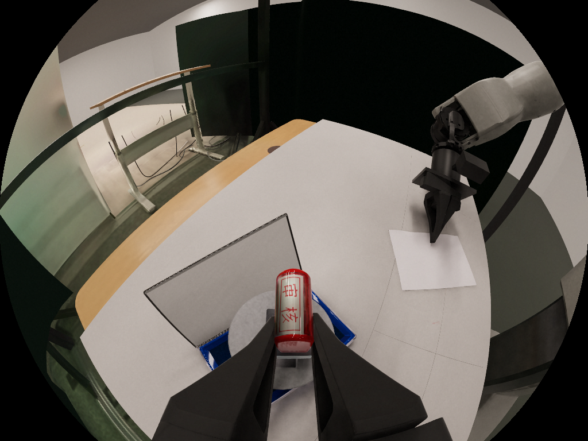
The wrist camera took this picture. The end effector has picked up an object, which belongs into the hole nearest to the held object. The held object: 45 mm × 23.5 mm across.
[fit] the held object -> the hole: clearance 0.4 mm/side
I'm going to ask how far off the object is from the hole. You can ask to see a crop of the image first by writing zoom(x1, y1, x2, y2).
zoom(220, 270, 350, 400)
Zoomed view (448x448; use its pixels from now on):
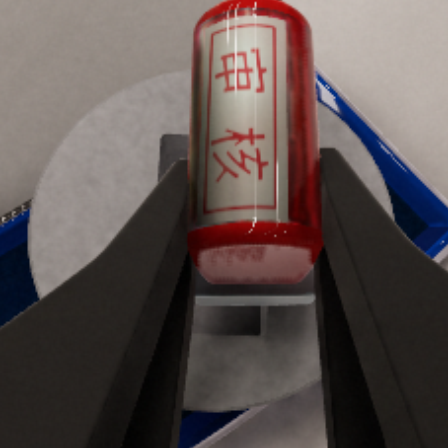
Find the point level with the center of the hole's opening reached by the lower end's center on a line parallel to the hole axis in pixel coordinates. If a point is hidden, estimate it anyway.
(251, 209)
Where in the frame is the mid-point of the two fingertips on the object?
(255, 180)
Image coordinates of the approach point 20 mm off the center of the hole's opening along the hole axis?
(208, 215)
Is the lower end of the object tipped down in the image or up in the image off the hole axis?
Down
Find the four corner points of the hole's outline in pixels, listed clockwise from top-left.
(160, 133), (268, 137), (267, 335), (148, 331)
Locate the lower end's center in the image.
(253, 201)
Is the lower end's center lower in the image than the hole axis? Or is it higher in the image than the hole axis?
Higher
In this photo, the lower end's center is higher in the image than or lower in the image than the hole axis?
Higher
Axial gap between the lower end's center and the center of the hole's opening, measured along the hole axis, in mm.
Can't tell exactly from nearly end-on: roughly 2 to 19 mm. A side view would help.
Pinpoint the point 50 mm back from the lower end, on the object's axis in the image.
(254, 117)
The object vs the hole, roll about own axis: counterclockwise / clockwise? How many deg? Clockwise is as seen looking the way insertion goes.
Counterclockwise, 1°
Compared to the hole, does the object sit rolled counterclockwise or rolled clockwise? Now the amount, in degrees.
Counterclockwise, 1°
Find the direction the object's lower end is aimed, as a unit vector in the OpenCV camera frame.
[-0.01, 0.71, 0.71]
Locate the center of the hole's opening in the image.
(210, 232)
